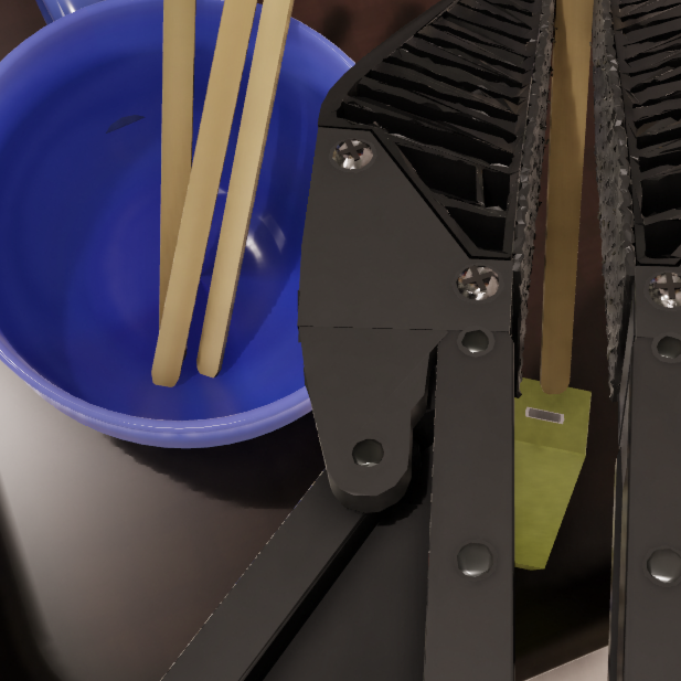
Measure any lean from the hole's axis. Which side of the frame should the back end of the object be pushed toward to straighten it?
Right

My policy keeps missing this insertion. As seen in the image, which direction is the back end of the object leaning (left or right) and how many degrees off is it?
Left, 9.9 degrees

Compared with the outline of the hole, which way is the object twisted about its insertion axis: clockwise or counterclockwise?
It's twisted counterclockwise.

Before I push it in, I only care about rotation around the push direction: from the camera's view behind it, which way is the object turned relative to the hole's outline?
Counterclockwise
